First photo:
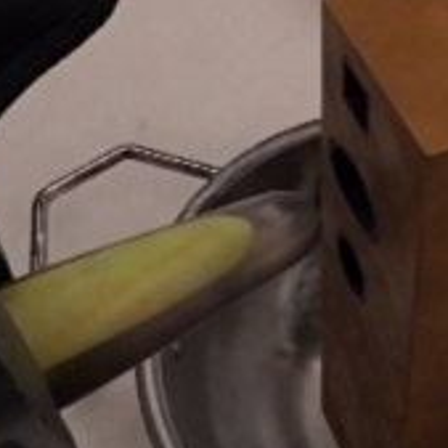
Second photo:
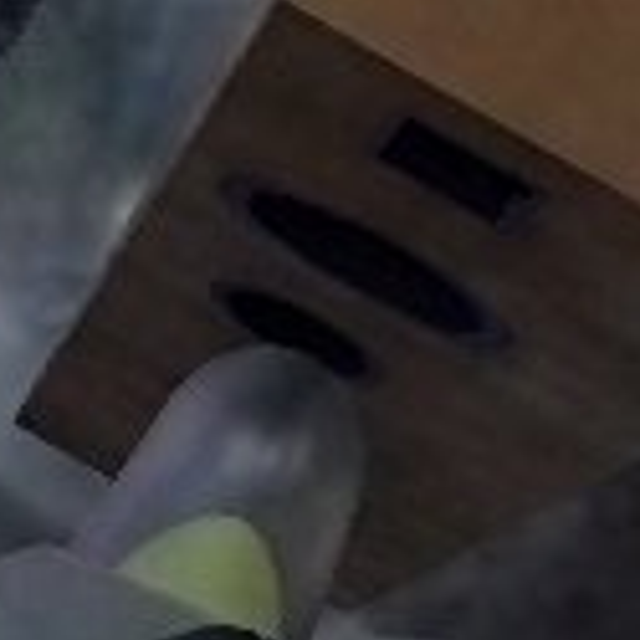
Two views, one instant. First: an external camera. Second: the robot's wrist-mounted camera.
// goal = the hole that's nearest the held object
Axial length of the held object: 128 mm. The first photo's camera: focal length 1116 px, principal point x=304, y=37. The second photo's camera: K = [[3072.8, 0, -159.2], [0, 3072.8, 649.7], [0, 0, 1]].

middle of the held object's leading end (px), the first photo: x=319, y=210
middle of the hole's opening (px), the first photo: x=353, y=188
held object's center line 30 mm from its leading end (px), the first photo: x=105, y=305
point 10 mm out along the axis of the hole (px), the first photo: x=282, y=211
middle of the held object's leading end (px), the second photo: x=313, y=354
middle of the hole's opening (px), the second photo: x=366, y=262
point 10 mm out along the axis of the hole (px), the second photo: x=270, y=433
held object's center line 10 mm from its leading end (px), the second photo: x=219, y=529
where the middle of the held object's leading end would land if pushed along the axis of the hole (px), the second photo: x=359, y=272
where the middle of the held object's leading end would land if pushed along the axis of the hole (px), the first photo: x=353, y=199
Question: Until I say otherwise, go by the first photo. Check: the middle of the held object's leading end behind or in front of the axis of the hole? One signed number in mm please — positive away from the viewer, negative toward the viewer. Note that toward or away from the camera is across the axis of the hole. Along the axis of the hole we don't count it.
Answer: 1.6
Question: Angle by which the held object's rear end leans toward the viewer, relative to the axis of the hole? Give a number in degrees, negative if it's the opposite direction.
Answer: -4
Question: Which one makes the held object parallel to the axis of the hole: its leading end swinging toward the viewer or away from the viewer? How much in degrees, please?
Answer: away, 4°
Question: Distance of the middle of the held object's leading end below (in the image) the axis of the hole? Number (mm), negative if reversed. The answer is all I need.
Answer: 1.3
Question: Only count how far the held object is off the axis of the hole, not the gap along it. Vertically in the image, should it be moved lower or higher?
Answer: Higher
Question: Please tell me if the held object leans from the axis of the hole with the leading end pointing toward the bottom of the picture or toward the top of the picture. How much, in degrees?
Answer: up, 5°
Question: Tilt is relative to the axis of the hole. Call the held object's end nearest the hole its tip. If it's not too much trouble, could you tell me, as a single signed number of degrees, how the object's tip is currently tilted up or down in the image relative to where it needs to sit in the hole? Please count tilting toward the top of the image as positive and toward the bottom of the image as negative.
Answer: +5°
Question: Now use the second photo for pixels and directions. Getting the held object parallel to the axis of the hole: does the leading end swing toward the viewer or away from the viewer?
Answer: away
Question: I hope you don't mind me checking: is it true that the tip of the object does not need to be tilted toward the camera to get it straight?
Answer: Yes
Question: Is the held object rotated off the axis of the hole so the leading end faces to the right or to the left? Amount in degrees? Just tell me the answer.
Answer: left, 1°
